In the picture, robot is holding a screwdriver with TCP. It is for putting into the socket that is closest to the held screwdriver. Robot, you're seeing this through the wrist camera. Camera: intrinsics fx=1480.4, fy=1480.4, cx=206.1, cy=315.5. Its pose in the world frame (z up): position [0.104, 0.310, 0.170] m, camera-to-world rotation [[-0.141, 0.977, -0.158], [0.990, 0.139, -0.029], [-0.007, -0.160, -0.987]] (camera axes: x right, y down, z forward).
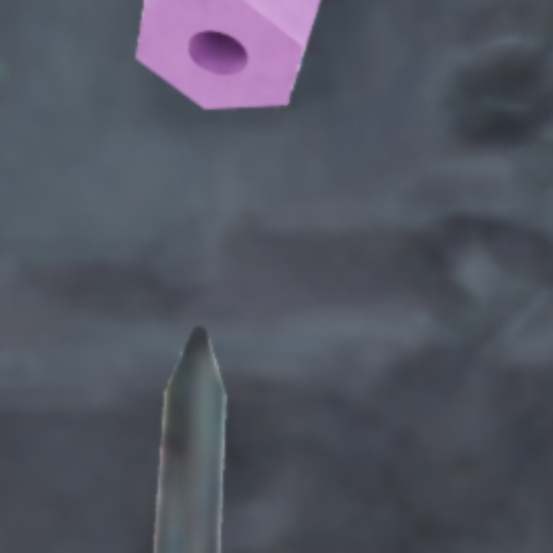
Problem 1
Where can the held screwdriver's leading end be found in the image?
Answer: (198, 331)
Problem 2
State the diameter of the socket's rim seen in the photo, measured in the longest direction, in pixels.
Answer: 63
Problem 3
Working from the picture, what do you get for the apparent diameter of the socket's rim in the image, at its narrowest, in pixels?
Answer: 41
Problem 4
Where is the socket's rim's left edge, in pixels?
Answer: (187, 43)
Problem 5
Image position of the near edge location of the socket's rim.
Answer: (223, 33)
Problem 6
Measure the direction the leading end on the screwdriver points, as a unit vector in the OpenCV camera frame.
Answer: [0.04, -0.80, 0.61]
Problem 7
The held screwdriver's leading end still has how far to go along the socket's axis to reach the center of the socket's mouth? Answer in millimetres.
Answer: 28.9 mm
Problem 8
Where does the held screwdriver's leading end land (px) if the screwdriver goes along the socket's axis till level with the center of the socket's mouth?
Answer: (275, 89)
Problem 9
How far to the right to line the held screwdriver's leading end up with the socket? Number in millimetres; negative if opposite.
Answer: -6.6
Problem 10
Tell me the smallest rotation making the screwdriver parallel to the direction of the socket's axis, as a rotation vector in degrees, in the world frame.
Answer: [5, 7, -11]
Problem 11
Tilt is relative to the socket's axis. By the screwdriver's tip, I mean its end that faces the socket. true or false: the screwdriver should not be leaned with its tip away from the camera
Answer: true
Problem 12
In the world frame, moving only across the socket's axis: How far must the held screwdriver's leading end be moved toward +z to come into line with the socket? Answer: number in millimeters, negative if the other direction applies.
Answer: 2.8
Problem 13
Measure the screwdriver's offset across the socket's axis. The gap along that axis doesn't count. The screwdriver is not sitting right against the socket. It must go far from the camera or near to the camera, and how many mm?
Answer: Near to the camera, by 2.4 mm.
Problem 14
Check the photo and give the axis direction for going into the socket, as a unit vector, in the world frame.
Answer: [-0.92, 0.13, -0.36]
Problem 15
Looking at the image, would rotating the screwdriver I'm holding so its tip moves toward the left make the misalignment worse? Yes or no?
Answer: Yes
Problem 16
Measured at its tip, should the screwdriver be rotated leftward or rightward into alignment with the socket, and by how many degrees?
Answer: Rightward, 11°
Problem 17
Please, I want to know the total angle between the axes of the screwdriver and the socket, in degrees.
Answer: 14
